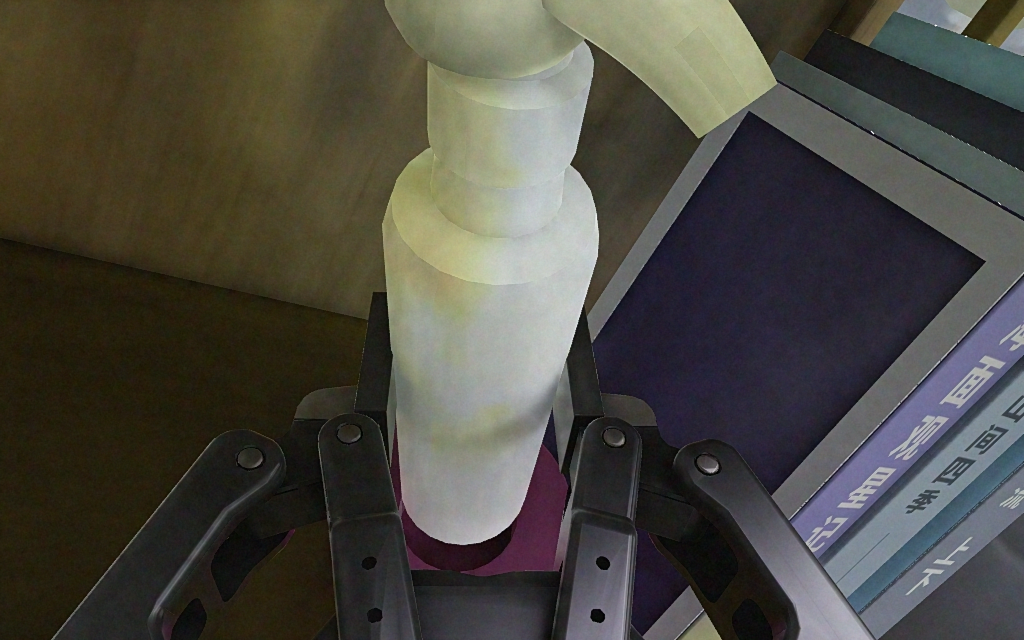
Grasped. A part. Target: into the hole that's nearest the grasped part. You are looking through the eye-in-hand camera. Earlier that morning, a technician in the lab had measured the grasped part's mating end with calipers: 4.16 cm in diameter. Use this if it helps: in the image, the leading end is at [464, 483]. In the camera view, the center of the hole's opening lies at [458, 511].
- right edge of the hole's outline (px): [518, 521]
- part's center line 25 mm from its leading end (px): [468, 451]
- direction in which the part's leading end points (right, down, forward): [-0.10, 0.58, 0.81]
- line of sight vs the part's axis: 22.4°
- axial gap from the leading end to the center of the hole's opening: 25 mm
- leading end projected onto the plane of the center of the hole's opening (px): [459, 509]
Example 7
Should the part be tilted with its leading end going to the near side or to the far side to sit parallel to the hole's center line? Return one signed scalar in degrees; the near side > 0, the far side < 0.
-0.7
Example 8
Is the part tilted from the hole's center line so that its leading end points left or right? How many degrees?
1.0° right
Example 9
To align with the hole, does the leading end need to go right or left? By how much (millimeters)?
0 mm
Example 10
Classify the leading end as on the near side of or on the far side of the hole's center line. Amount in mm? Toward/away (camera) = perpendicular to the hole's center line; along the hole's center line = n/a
1 mm to the far side
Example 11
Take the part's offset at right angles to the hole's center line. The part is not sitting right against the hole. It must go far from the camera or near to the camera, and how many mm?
Near to the camera, by 1 mm.
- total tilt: 1.2°
